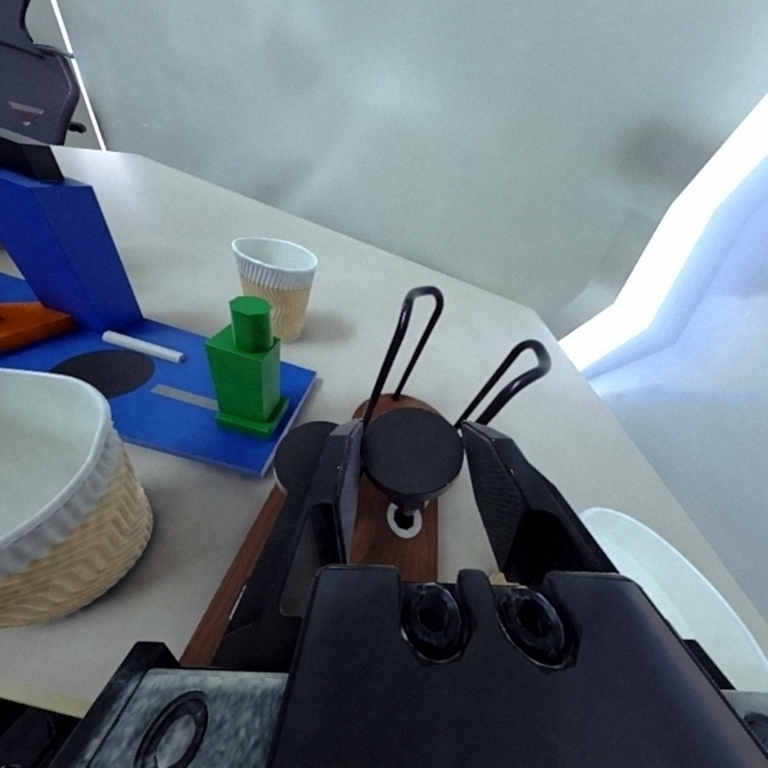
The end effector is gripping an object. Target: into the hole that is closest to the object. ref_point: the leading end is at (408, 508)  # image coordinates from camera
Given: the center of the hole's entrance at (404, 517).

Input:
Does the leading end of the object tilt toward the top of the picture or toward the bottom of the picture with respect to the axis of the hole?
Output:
Down
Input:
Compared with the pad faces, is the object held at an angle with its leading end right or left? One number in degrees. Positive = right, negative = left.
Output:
2
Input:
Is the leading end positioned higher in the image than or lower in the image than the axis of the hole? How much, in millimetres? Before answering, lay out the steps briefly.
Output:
Leading end at (408, 508), hole at (404, 517)
Gap along the axis ≈ 6.8 mm
Pushed straight in, it lands at (403, 513)
Its miss has a component of 3.5 px toward the top of the picture
Scale that way ≈ 1.93 px/mm
Offset = 3.5 / 1.93 = 1.8 mm
Final answer: Higher, 1.8 mm
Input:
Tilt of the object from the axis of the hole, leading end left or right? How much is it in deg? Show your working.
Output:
Leading end at (408, 508)
50 mm back along its center line: (410, 455)
If it were straight, that would be at (451, 462)
The difference has a component of 37.5 px left
At about 2.28 px/mm, that's 37.5 / 2.28 = 16.4 mm
Its rear end leans asin(16.4 / 50) = 19° that way, so its leading end points right
Final answer: Right, 19°
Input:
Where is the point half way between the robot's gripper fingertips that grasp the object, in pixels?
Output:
(409, 427)
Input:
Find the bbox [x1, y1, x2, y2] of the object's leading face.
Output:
[400, 501, 415, 517]
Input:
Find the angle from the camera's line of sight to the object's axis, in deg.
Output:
23°
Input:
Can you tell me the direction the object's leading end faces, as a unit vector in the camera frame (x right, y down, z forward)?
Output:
[0.04, 0.77, 0.64]
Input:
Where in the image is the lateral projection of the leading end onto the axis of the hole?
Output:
(408, 512)
